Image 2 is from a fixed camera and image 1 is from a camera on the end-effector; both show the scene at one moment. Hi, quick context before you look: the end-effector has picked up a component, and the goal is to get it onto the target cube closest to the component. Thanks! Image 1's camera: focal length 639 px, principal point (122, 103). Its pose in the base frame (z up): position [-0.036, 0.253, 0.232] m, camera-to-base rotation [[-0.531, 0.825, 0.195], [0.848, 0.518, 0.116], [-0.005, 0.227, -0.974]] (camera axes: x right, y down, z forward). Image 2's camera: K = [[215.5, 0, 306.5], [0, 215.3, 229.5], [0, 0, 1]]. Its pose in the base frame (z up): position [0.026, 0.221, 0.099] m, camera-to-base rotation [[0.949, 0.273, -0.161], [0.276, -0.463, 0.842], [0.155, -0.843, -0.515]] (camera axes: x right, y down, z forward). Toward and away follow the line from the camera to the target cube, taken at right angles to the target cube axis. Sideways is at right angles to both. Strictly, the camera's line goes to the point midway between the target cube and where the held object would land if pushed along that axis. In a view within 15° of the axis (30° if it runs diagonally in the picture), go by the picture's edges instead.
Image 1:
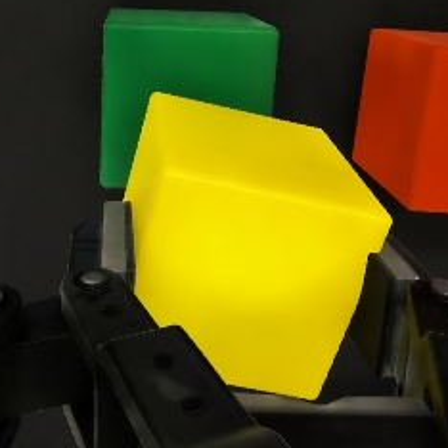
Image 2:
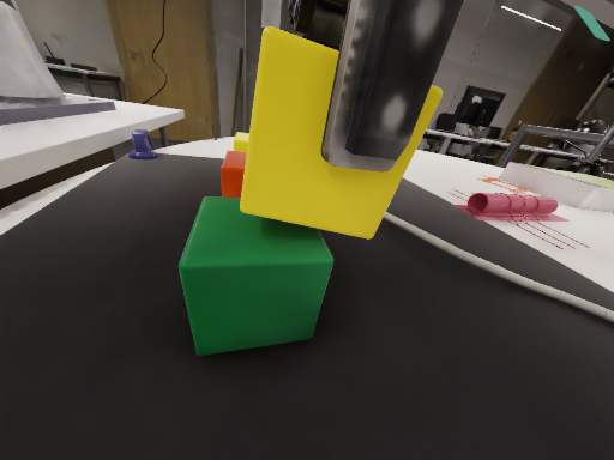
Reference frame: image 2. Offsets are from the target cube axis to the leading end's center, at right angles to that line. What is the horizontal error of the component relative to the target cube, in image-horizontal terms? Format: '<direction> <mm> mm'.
right 18.7 mm
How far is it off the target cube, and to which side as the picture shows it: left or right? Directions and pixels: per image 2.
18.7 mm to the right
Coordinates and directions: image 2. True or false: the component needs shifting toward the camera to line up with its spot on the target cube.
True
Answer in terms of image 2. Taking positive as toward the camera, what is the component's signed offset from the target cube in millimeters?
-12.3 mm
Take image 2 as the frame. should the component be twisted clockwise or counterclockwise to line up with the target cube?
counterclockwise
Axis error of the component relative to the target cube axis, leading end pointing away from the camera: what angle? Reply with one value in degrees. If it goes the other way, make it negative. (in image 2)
-2.1
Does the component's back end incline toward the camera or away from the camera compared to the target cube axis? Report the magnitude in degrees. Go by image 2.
2.1° away
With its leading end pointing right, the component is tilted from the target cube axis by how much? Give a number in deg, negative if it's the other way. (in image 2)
-6.2
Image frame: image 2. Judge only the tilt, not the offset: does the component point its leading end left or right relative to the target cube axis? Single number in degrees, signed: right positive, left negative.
-6.2
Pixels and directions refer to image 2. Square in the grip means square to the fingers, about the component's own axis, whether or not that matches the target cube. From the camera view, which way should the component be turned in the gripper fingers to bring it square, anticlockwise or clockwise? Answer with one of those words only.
anticlockwise
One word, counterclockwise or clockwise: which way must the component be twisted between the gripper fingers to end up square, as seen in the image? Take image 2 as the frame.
counterclockwise
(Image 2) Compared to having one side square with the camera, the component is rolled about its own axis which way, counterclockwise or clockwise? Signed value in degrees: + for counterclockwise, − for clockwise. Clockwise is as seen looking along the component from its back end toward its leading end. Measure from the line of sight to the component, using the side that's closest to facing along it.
8.7
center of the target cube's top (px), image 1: (187, 111)
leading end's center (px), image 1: (214, 187)
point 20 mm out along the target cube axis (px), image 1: (194, 129)
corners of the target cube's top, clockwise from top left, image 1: (103, 21), (281, 28), (266, 195), (99, 189)
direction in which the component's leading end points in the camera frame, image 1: [-0.01, -0.34, 0.94]
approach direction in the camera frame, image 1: [0.00, -0.23, 0.97]
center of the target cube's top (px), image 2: (259, 222)
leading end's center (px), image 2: (306, 202)
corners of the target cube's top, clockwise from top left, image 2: (202, 194), (304, 199), (336, 259), (176, 265)
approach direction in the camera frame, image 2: [-0.16, 0.84, 0.51]
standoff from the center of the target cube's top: 6.1 mm
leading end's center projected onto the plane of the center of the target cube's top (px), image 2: (304, 213)
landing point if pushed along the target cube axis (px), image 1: (211, 180)
